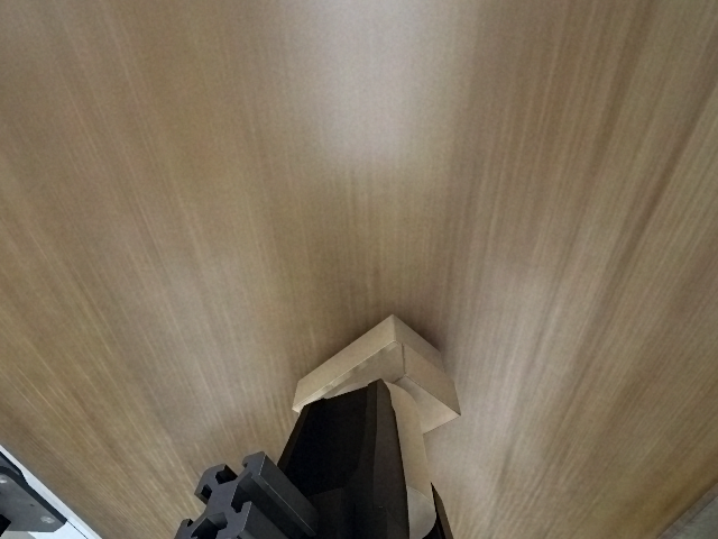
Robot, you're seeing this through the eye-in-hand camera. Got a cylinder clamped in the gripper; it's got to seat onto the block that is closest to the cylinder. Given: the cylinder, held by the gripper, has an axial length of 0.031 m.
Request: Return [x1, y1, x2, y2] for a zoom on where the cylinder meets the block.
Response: [160, 99, 600, 539]
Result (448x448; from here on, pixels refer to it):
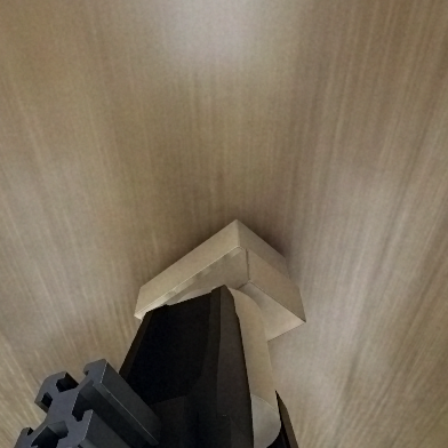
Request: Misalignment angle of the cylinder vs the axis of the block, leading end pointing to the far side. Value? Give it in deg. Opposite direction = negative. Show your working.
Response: If it were straight, the cylinder would be seen about 56° from end-on
It's seen about 49° from end-on
Its back end leans 56 - 49 = 7° to the near side, so its leading end points to the far side
=> +7
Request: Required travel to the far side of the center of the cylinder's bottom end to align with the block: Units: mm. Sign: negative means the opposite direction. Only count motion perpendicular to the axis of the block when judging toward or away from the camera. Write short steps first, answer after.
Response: Leading end at [217, 319], block at [215, 337]
Gap along the axis ≈ 7.4 mm
Pushed straight on, it lands at [217, 299]
Its miss has a component of 37.9 px to the near side
Scale that way ≈ 1.73 px/mm
Offset = 37.9 / 1.73 = 21.9 mm
=> +21.9
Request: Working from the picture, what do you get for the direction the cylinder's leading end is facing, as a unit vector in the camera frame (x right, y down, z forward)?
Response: [0.02, -0.45, 0.89]
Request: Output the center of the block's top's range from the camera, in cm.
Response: 14.3 cm
